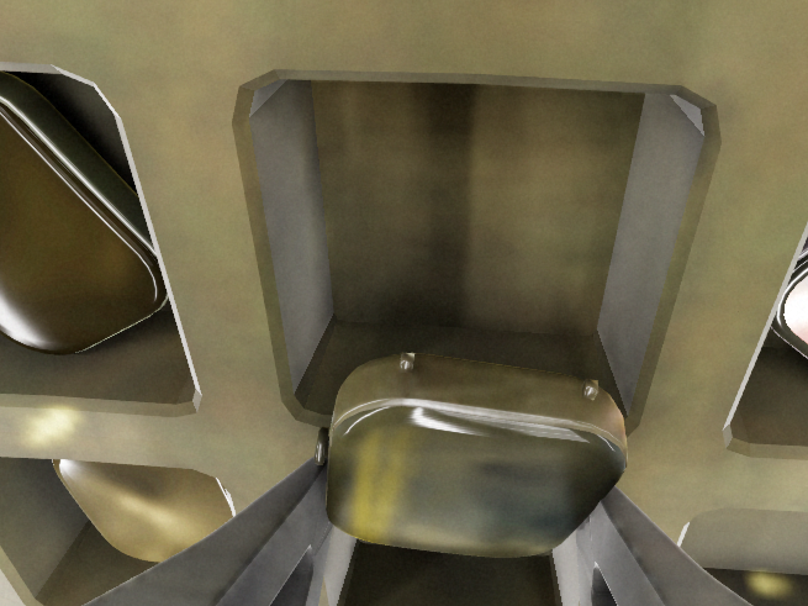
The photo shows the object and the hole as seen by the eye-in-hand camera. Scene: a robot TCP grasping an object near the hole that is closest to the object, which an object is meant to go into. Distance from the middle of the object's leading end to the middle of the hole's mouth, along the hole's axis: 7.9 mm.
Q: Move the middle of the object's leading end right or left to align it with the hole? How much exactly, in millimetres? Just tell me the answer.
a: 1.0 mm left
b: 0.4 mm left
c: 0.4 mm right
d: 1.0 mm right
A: a

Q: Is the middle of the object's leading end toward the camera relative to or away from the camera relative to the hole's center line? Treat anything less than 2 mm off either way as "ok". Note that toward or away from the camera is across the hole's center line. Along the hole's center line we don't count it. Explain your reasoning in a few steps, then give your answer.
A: Leading end at (464, 430), hole at (464, 292)
Gap along the axis ≈ 7.9 mm
Pushed straight in, it lands at (465, 396)
Its miss has a component of 102.6 px away from the camera
Scale that way ≈ 4.69 px/mm
Offset = 102.6 / 4.69 = 21.9 mm
=> Away

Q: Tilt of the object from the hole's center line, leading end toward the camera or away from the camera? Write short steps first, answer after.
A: Leading end at (464, 430)
10 mm back along its center line: (461, 489)
If it were straight, that would be at (461, 481)
The difference has a component of 9.5 px away from the camera
At about 4.13 px/mm, that's 9.5 / 4.13 = 2.3 mm
Its rear end leans asin(2.3 / 10) = 13° that way, so its leading end points toward the camera
=> Toward

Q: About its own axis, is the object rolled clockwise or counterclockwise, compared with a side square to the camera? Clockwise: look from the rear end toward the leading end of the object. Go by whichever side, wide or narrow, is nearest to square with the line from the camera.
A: Clockwise

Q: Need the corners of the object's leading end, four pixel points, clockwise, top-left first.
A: (360, 335), (624, 373), (536, 498), (344, 473)

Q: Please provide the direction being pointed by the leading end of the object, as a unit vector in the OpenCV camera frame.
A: [0.06, -0.79, 0.61]
